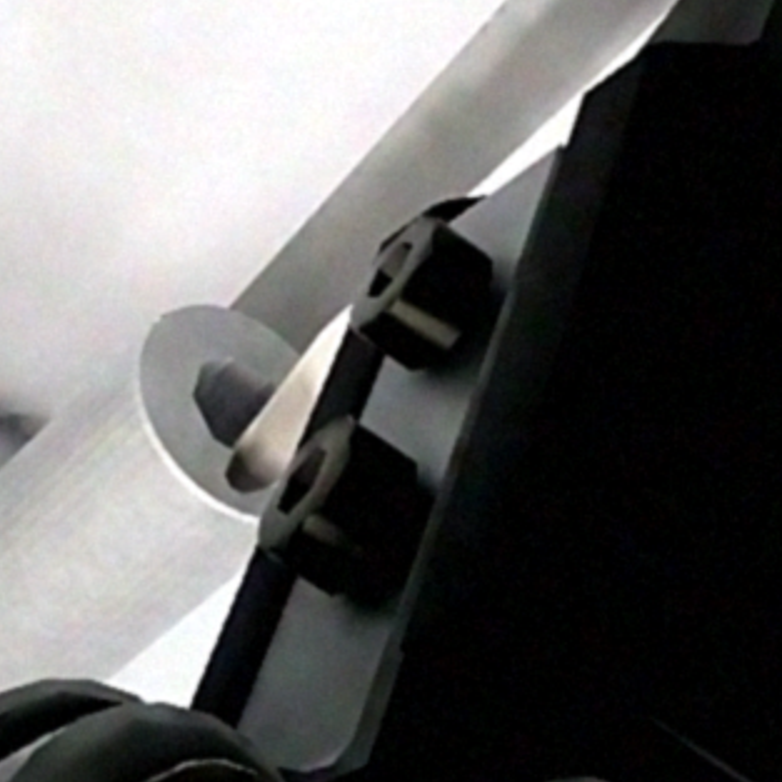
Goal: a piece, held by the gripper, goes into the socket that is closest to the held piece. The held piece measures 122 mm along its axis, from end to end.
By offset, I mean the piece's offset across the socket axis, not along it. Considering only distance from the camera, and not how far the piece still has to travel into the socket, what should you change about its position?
Move it farther from the camera
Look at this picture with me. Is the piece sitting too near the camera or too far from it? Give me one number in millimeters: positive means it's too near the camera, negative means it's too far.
+7.0 mm
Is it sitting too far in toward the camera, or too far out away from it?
Too far in toward the camera
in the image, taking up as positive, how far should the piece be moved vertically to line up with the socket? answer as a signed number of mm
+3.9 mm
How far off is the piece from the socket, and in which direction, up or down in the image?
3.9 mm down
